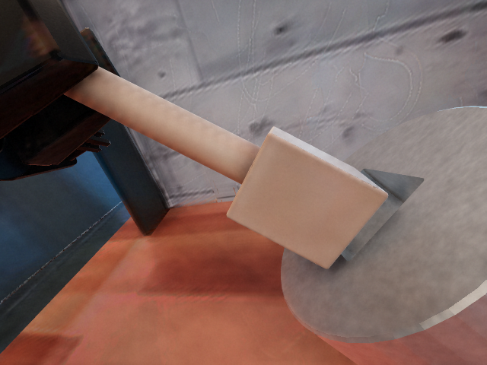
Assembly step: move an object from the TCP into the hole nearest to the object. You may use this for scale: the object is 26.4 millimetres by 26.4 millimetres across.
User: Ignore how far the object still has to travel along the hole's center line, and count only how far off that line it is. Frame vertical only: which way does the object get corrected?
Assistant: Toward the top

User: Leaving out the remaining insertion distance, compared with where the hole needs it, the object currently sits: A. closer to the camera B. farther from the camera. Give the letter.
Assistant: A

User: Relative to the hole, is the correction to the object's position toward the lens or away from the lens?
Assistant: Away from the lens

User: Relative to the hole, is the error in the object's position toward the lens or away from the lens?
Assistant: Toward the lens

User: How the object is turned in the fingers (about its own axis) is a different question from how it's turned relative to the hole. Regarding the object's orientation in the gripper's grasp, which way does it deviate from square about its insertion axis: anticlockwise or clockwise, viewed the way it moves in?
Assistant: Clockwise

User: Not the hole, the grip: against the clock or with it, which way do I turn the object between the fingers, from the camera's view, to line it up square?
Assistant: against

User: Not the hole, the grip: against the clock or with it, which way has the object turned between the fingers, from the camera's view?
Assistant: with

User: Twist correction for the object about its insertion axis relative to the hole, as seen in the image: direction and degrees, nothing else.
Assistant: counterclockwise 13°

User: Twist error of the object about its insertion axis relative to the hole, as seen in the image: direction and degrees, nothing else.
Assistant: clockwise 13°

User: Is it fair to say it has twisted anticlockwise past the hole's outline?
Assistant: No

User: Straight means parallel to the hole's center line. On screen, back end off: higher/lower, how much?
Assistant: Lower, 11°

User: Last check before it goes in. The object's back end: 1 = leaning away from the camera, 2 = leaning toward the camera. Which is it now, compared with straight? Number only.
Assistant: 1

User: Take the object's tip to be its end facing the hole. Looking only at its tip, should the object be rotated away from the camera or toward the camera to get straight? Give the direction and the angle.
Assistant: Away from the camera, 3°
